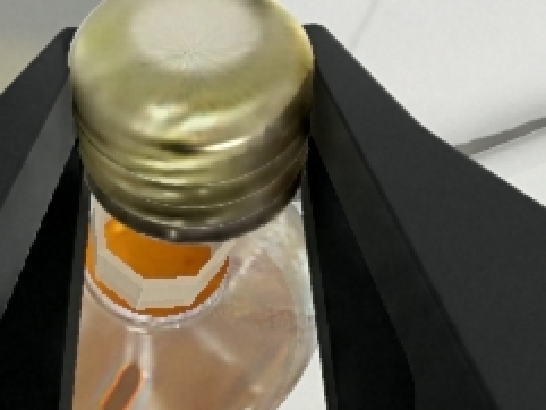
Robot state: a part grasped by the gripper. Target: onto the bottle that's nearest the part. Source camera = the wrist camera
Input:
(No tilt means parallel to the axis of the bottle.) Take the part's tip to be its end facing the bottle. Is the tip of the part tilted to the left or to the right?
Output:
The tip is tilted to the right.
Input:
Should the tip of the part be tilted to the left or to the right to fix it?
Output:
The tip should be tilted to the left.
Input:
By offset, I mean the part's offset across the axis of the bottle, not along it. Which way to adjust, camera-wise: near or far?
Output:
Far.
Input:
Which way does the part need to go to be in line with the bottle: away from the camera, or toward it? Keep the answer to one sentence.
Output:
It needs to go away from the camera.
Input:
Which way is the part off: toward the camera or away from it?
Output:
Toward the camera, 1.5 mm.
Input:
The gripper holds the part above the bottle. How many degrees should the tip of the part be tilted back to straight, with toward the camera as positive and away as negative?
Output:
-9°
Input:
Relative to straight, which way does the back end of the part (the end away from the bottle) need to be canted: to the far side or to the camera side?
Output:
Camera side
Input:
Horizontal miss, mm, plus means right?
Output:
0.8 mm
